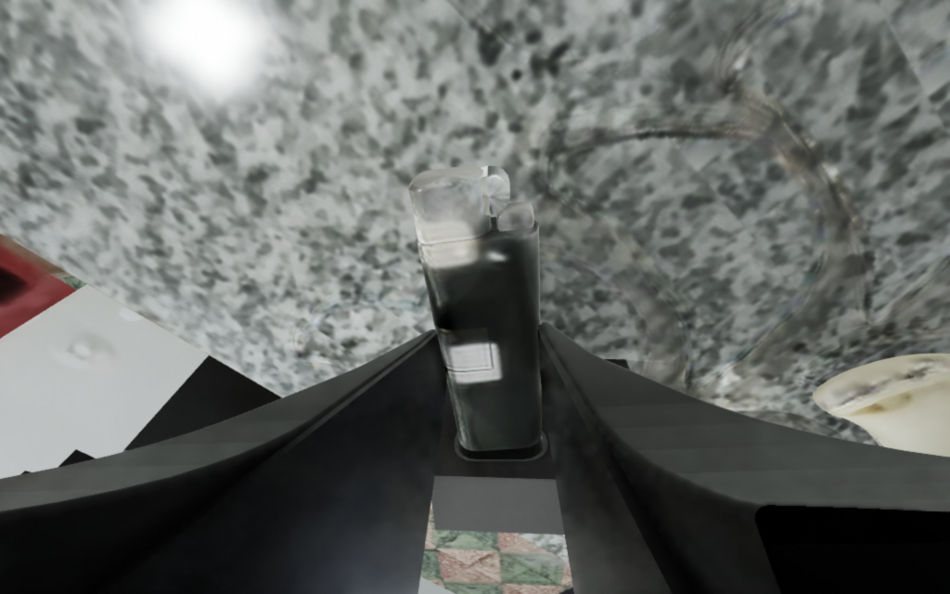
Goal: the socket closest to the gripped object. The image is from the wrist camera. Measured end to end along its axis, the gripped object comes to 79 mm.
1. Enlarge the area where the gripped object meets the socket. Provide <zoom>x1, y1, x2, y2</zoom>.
<zoom>330, 100, 720, 490</zoom>
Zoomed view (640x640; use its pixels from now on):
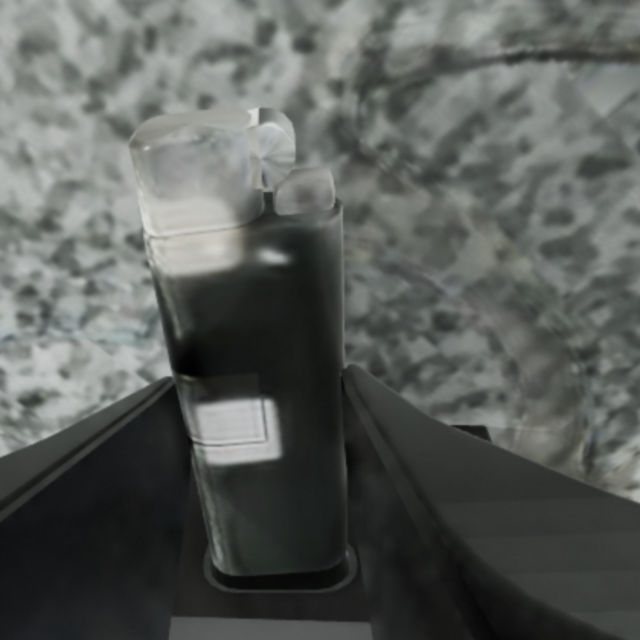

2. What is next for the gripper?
Swing the gripped object's back end 5° to the right and 4° further from the camera, pivoting on its leading end. Then guide it straight in.
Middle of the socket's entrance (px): [280, 559]
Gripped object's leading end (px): [279, 548]
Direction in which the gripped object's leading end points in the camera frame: [0.11, 0.81, 0.57]
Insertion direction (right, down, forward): [0.03, 0.85, 0.53]
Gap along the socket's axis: 3 mm
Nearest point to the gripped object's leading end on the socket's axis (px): [280, 548]
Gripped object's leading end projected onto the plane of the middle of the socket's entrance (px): [279, 559]
